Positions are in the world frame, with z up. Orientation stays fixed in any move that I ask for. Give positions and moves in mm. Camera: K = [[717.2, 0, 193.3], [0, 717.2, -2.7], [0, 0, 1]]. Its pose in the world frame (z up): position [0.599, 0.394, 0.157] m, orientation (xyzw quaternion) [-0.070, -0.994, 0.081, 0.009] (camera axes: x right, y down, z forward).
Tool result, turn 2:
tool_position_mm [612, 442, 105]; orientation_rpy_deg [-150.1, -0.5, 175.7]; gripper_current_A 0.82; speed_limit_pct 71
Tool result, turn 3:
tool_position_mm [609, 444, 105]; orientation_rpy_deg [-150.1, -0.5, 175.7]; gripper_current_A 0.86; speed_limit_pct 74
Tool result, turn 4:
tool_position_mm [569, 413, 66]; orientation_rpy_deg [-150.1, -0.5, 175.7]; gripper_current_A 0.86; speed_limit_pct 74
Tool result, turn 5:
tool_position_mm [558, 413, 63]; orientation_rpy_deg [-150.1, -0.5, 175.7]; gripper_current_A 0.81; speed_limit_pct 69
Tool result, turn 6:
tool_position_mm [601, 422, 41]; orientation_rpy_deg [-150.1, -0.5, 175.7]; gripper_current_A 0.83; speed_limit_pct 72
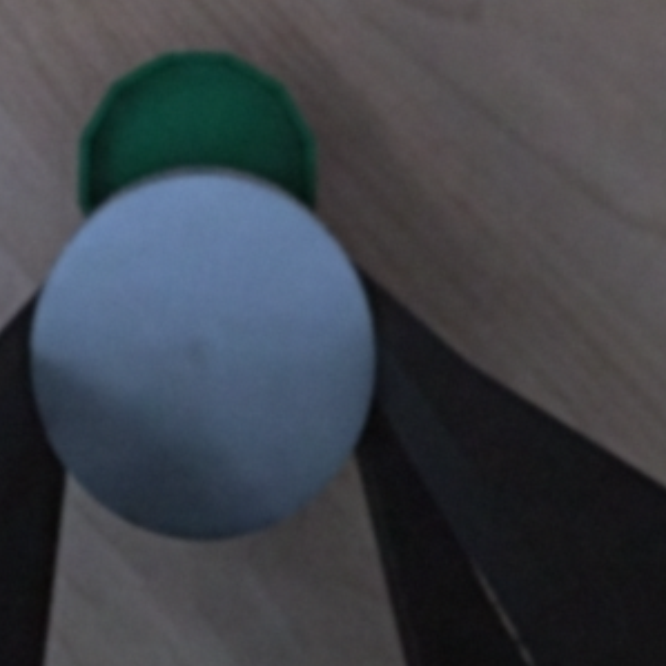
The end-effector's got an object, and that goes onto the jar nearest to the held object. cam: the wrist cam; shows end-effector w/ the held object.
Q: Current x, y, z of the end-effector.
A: [601, 422, 41]
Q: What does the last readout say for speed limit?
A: 72%
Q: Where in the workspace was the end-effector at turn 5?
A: [558, 413, 63]
